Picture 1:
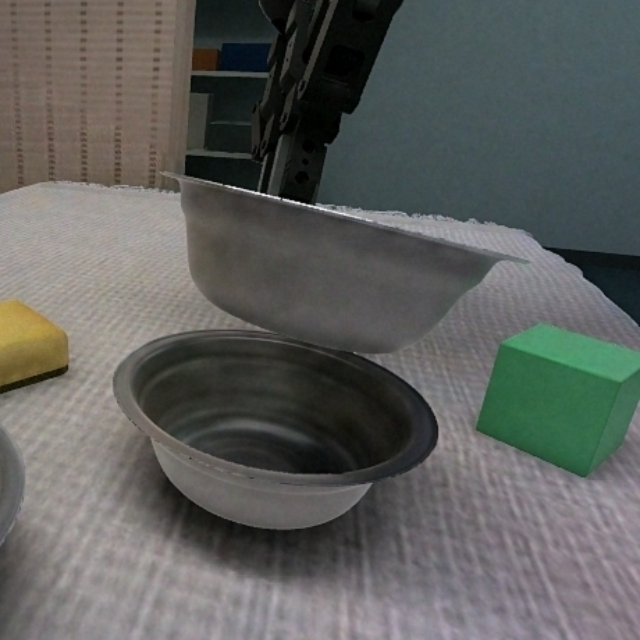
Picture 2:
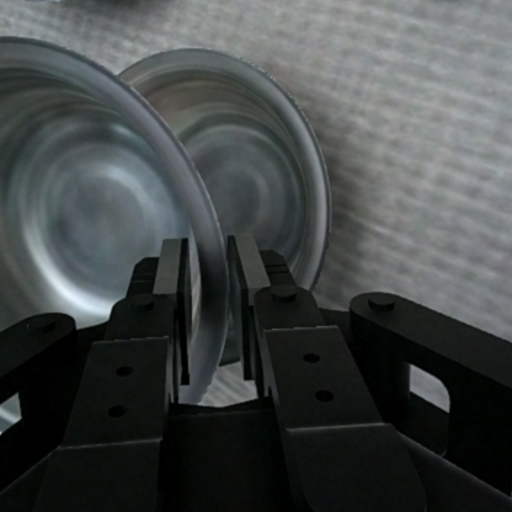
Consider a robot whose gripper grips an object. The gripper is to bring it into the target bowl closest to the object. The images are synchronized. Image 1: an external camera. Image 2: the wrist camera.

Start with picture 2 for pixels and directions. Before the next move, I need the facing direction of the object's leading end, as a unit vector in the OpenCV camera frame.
[0.37, -0.20, 0.91]

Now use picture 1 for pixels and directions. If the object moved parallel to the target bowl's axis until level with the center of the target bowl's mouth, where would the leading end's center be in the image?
(281, 399)

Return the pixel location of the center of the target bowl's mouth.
(266, 389)

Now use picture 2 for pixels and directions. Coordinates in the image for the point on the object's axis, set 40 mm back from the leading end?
(34, 257)

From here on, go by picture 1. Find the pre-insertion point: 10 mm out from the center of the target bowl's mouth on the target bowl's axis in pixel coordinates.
(269, 368)

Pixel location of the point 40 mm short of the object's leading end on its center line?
(324, 225)

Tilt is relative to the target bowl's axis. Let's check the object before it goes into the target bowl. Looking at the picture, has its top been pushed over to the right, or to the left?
Right

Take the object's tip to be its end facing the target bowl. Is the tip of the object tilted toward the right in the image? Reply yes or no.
no

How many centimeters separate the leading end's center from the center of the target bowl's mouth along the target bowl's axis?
3.46 cm

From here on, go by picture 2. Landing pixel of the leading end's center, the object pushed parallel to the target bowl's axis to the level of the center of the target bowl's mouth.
(160, 215)

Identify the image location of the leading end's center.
(106, 221)

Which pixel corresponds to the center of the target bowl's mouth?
(178, 206)

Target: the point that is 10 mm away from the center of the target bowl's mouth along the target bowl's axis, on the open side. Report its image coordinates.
(164, 208)

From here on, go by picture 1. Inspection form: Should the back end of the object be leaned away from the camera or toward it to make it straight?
The back end should be leaned 11° toward the camera.

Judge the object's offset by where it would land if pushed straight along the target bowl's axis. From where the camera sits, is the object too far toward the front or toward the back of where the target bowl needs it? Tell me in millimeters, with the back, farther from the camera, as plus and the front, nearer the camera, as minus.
-7.2 mm

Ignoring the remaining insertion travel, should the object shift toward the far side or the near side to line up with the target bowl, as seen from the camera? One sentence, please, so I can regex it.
It should shift toward the far side.

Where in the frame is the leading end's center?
(293, 323)

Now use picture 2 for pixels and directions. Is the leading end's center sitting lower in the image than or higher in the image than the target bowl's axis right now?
Lower

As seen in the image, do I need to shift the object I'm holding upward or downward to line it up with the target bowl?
upward

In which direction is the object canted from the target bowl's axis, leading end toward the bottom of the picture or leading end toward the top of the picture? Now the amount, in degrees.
Up, 13 degrees
